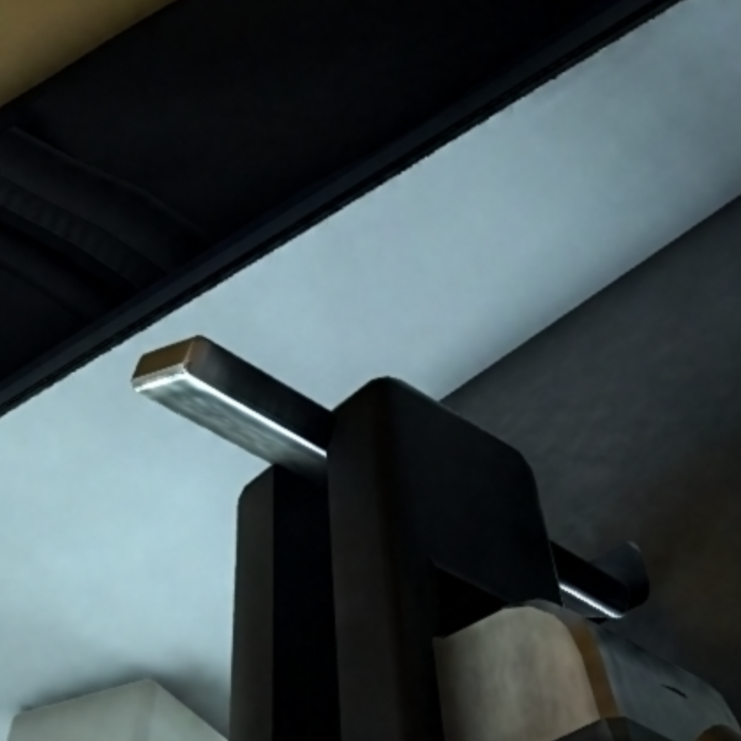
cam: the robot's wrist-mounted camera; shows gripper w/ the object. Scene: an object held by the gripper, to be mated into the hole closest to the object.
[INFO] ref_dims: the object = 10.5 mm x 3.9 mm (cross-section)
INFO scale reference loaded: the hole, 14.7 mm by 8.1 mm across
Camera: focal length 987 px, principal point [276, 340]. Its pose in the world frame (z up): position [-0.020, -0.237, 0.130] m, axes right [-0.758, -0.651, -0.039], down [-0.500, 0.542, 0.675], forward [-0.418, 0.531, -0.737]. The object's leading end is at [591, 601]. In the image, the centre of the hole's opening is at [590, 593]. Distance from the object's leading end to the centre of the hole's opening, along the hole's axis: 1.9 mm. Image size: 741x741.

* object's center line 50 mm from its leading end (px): [241, 405]
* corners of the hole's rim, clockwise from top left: [534, 589], [636, 537], [653, 598], [544, 649]
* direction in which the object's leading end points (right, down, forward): [0.76, 0.47, 0.44]
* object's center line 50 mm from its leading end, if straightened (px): [245, 386]
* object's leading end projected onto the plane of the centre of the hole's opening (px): [601, 608]
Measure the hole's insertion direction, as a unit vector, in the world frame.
[-1.00, 0.00, 0.00]
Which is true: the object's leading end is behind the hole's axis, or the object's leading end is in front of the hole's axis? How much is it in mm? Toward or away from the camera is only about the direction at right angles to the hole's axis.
in front, 2.5 mm
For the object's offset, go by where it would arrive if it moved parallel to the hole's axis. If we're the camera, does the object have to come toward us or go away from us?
away from us
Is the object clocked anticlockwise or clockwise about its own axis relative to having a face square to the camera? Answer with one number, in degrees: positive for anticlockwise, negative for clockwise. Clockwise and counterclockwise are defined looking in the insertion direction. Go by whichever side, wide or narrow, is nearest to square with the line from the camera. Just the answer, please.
22
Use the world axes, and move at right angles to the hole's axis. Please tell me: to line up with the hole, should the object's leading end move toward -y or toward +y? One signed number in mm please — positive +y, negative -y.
1.0
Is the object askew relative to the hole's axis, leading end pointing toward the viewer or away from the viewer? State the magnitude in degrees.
away, 2°
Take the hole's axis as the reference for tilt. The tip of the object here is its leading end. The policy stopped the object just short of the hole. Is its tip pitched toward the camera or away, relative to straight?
Its tip is pitched away from the camera.
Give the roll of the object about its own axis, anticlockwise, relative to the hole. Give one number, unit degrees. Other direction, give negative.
-26
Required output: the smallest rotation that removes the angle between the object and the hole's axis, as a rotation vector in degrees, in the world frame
[0, 2, -1]
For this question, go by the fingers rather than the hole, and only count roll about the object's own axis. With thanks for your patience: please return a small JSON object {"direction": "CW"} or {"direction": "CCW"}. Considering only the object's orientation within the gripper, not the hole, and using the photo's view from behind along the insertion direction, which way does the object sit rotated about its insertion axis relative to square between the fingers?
{"direction": "CW"}
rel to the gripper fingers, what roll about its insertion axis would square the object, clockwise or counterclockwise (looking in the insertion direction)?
counterclockwise
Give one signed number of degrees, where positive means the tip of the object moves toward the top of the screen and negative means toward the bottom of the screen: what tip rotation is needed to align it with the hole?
-2
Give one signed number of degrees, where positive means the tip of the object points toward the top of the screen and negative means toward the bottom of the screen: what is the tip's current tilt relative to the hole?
2
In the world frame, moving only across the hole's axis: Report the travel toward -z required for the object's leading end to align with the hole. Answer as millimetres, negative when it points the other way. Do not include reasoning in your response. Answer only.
2.4
